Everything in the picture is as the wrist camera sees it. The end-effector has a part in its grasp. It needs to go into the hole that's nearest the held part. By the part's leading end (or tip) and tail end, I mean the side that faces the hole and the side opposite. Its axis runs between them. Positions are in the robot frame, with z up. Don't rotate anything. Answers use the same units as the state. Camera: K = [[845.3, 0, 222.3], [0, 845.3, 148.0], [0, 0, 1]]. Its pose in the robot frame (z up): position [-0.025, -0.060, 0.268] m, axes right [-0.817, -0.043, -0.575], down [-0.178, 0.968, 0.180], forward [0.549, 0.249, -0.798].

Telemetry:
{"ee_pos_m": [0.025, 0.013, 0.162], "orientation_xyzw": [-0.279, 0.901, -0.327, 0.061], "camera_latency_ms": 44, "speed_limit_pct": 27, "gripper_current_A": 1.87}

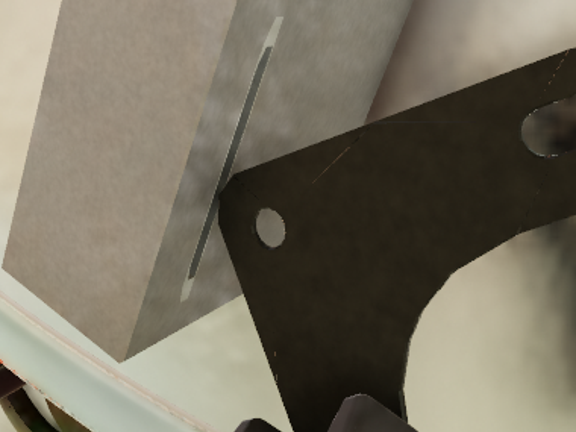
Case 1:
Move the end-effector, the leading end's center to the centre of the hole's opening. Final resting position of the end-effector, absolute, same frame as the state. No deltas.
[0.026, 0.009, 0.159]
